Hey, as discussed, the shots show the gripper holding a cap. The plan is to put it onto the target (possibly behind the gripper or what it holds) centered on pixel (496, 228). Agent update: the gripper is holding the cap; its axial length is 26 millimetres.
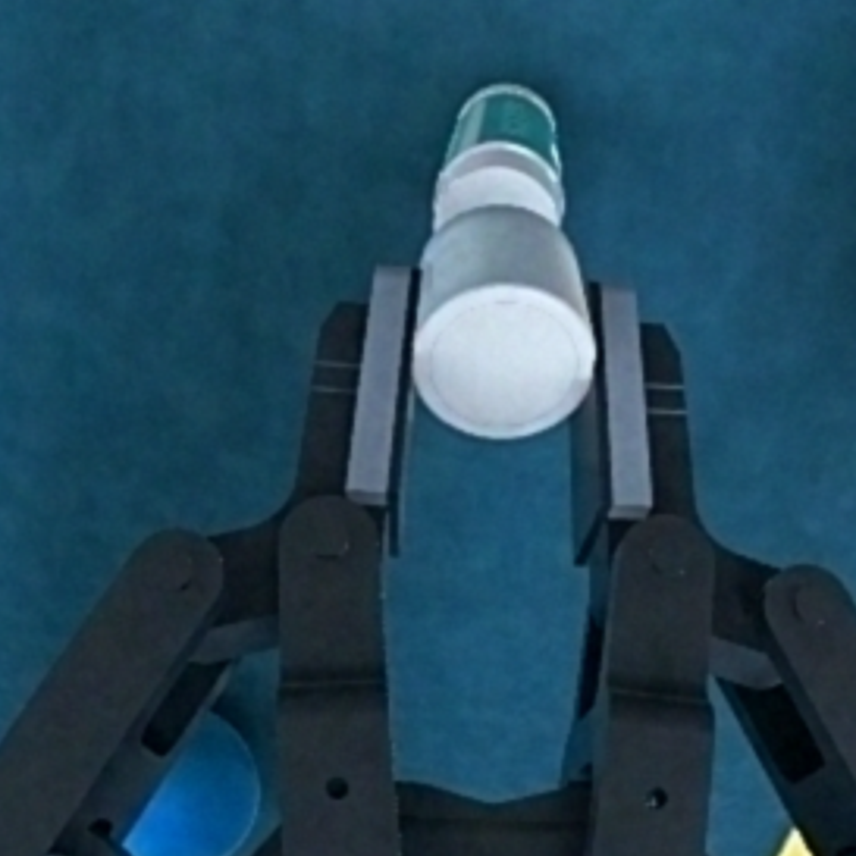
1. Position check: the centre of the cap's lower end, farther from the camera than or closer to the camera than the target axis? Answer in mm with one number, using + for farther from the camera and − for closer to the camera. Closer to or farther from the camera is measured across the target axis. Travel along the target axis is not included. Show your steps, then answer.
Leading end at x=498, y=276, target at x=496, y=228
Gap along the axis ≈ 17.7 mm
Pushed straight on, it lands at x=501, y=241
Its miss has a component of 12.9 px farther from the camera
Scale that way ≈ 5.45 px/mm
Offset = 12.9 / 5.45 = 2.4 mm
Final answer: 2.4

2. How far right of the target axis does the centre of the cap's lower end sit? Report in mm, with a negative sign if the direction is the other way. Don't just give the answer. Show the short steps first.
Leading end at x=498, y=276, target at x=496, y=228
Gap along the axis ≈ 17.7 mm
Pushed straight on, it lands at x=501, y=241
Its miss has a component of 6.5 px right
Scale that way ≈ 5.73 px/mm
Offset = 6.5 / 5.73 = 1.1 mm
Final answer: 1.1

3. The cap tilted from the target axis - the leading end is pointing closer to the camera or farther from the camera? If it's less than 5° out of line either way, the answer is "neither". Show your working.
Leading end at x=498, y=276
20 mm back along its center line: x=502, y=343
If it were straight, that would be at x=493, y=326
The difference has a component of 17.5 px farther from the camera
At about 6.57 px/mm, that's 17.5 / 6.57 = 2.7 mm
Its back end leans asin(2.7 / 20) = 8° that way, so its leading end points closer to the camera
Final answer: Closer

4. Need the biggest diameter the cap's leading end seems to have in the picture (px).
159 px

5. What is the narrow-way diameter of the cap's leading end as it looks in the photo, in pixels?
139 px

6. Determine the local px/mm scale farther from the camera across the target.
5.5

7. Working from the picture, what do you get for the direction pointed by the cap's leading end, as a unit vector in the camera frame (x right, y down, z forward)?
[-0.04, -0.53, 0.84]
